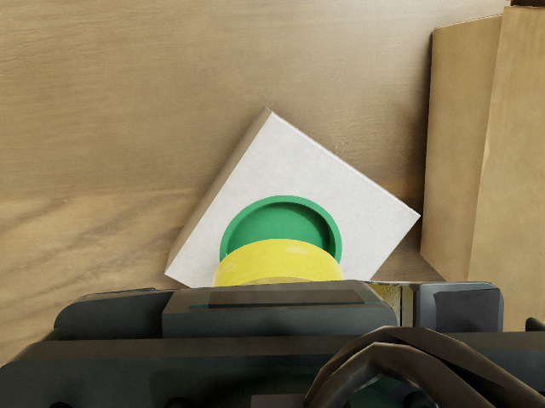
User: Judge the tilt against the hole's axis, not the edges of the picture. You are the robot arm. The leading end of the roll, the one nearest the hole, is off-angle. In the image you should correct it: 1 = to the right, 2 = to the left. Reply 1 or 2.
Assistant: 2

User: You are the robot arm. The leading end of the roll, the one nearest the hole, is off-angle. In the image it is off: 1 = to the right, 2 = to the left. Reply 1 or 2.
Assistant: 1

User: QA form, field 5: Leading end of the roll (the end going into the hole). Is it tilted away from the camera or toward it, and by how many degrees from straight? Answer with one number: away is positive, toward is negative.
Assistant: -18°

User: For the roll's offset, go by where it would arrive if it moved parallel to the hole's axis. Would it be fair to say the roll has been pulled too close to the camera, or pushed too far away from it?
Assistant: pulled

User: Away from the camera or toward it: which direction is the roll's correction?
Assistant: Away from the camera.

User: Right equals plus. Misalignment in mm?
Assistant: -6 mm
